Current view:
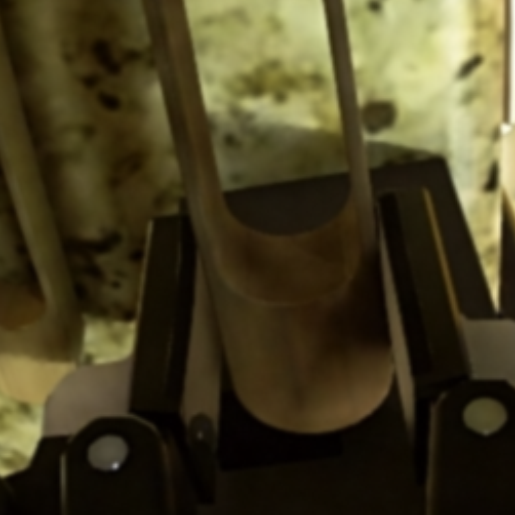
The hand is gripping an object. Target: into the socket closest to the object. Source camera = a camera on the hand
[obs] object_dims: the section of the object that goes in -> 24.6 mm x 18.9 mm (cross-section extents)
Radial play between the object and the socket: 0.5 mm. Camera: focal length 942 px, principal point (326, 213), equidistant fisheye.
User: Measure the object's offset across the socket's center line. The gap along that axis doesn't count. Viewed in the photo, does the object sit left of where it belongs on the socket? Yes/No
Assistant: No
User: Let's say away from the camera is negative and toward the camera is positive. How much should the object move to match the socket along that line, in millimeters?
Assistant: -4 mm
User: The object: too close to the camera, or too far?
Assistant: Too close
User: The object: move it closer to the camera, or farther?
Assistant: Farther
